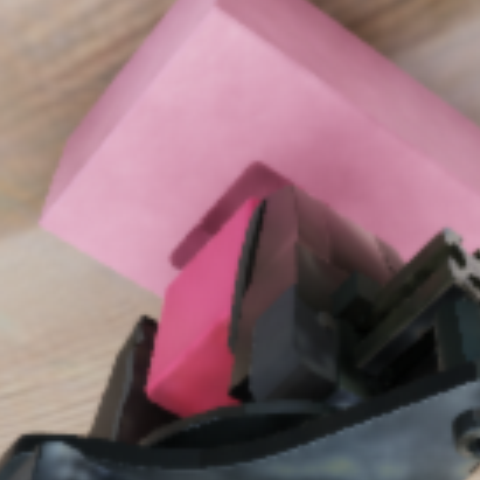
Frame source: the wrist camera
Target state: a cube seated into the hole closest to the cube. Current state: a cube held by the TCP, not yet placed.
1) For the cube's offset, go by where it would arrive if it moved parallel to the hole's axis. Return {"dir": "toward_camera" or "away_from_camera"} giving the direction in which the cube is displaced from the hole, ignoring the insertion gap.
{"dir": "toward_camera"}
